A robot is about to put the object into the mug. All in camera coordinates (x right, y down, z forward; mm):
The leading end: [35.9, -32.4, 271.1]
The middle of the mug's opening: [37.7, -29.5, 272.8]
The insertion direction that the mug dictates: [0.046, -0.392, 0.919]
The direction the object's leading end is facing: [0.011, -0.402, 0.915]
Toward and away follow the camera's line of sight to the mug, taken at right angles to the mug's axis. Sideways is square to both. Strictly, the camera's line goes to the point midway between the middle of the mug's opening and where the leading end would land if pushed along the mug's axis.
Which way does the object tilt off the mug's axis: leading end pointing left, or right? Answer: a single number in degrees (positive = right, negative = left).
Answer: -1.7
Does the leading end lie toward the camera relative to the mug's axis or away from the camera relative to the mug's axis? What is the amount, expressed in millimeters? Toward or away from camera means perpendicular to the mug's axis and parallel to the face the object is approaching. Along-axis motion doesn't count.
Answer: Toward, 3.7 mm
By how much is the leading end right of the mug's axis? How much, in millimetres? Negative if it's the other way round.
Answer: -0.7
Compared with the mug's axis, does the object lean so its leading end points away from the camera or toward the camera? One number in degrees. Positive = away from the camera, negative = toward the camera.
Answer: -1.2
